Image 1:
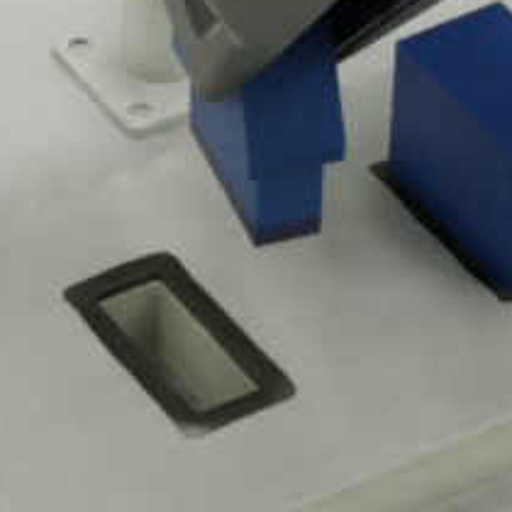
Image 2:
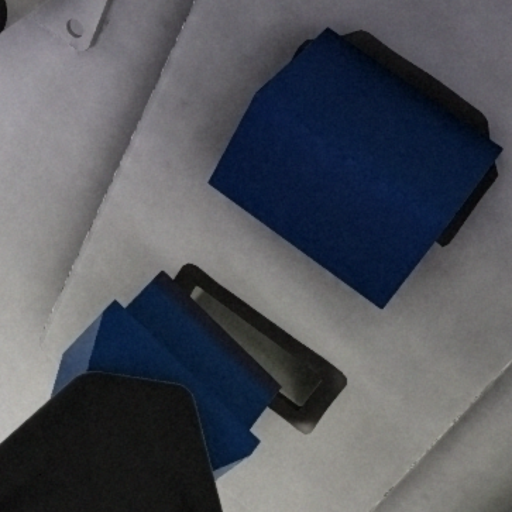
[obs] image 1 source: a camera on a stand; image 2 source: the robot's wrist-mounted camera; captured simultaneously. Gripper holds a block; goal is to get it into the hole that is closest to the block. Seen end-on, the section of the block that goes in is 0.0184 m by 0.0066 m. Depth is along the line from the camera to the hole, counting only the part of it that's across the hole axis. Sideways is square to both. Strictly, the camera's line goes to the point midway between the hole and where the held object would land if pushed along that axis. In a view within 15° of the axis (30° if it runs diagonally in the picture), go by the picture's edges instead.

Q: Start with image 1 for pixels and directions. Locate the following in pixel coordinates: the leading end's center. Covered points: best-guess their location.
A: (254, 180)
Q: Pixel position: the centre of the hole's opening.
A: (177, 341)
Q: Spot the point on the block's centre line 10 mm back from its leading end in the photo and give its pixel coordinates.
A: (256, 98)
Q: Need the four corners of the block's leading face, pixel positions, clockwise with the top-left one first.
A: (188, 128), (253, 115), (321, 233), (255, 247)
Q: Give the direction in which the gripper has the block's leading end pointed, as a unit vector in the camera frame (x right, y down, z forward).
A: [0.00, 0.78, 0.62]
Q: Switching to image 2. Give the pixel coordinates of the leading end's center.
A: (206, 342)
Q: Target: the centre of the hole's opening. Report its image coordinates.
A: (247, 348)
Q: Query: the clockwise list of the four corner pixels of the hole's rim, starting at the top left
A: (195, 283), (324, 378), (297, 412), (173, 320)
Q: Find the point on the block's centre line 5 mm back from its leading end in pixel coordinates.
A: (185, 366)
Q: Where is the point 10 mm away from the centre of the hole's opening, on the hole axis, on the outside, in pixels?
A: (208, 394)
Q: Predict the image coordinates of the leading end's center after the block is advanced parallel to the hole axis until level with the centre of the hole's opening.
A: (260, 281)
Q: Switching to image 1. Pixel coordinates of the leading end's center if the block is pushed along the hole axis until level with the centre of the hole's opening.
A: (252, 285)
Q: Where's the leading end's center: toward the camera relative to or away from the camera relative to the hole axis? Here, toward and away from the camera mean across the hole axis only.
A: away
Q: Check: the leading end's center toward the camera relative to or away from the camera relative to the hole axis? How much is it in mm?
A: away, 8.1 mm
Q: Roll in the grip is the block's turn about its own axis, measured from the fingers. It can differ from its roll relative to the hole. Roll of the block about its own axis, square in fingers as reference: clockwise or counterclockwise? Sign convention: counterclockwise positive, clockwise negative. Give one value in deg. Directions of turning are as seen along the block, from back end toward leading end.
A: -6
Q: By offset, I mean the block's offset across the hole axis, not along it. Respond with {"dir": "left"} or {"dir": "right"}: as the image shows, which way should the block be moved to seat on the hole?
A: {"dir": "left"}
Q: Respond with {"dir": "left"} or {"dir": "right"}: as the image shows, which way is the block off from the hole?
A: {"dir": "right"}
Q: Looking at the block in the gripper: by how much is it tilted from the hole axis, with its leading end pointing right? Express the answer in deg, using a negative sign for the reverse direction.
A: -1
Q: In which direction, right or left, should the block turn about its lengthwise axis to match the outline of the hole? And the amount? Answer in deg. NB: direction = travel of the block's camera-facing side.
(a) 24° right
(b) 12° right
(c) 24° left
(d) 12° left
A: b
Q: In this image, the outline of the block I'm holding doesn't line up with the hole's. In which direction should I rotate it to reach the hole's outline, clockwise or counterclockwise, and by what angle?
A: Counterclockwise, 12°.
